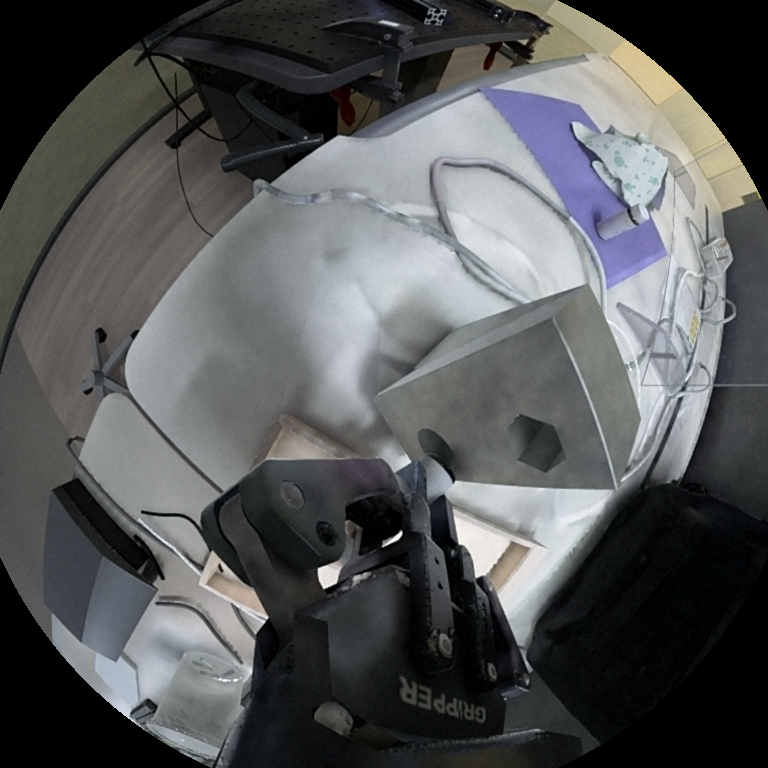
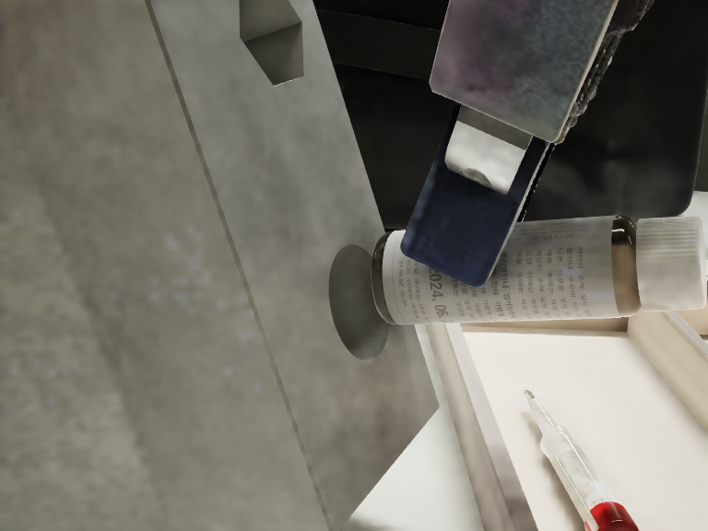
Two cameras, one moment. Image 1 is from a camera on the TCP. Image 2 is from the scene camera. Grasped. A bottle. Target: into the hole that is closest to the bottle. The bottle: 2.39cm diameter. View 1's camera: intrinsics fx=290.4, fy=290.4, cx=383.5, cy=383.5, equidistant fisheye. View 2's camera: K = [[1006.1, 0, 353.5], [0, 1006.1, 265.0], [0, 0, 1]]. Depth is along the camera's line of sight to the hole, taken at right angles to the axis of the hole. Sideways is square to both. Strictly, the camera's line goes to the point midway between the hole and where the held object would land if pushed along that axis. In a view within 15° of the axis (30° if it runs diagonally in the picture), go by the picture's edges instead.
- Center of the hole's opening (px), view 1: (435, 449)
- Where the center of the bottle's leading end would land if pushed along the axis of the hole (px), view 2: (374, 280)

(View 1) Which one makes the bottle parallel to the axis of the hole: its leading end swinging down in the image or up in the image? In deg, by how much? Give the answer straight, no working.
Down, 1.5°

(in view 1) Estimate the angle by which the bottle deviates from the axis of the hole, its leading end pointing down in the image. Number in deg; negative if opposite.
-1.5
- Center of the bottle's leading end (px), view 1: (442, 466)
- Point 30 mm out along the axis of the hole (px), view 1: (397, 481)
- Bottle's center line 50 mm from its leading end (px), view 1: (375, 525)

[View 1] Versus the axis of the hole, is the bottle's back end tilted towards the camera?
No

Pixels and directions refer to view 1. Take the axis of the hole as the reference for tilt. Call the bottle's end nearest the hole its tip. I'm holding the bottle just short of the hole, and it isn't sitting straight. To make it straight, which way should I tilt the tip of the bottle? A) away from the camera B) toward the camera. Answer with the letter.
A
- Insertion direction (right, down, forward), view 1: [0.76, -0.47, 0.45]
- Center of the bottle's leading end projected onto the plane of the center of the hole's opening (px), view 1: (446, 463)
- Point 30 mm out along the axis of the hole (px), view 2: (470, 283)
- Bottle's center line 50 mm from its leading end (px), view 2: (583, 268)
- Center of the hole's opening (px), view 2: (360, 302)
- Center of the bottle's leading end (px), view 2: (385, 278)
